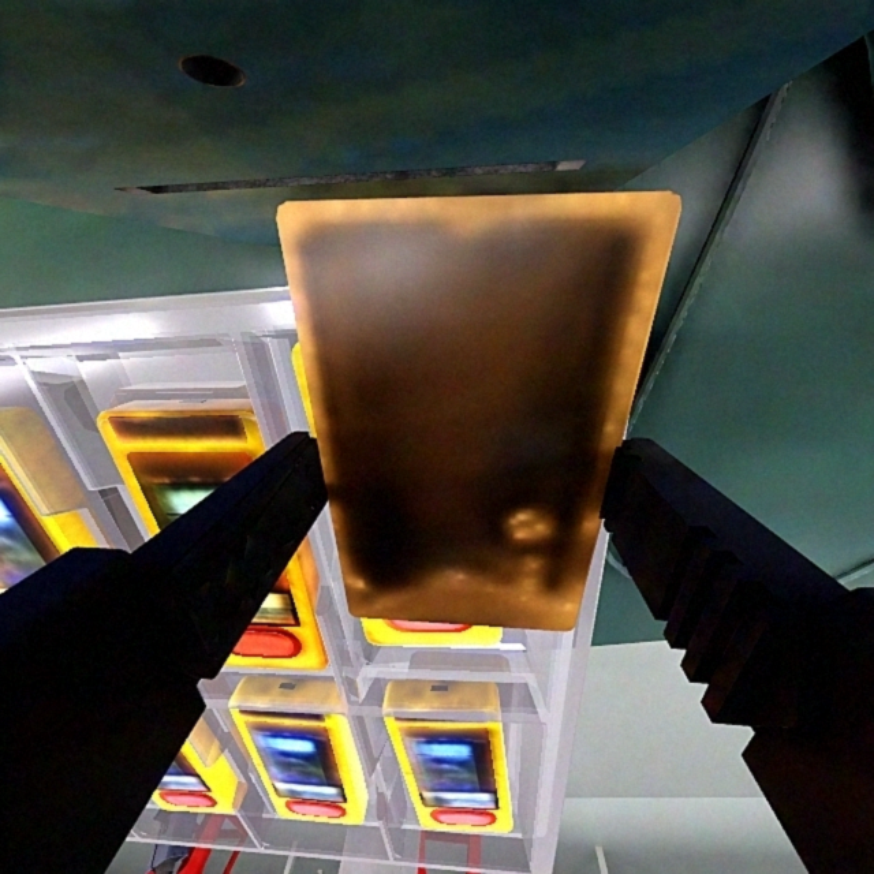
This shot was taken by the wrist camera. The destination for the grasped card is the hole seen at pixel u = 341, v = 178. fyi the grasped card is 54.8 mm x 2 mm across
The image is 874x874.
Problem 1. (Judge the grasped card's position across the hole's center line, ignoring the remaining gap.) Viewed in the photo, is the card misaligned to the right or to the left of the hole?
Right

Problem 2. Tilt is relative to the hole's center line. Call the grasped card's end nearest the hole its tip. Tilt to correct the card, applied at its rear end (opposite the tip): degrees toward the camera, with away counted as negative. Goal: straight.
2°

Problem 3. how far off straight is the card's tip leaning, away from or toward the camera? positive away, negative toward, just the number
-2°

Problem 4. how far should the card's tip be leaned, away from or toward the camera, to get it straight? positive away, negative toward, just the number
+2°
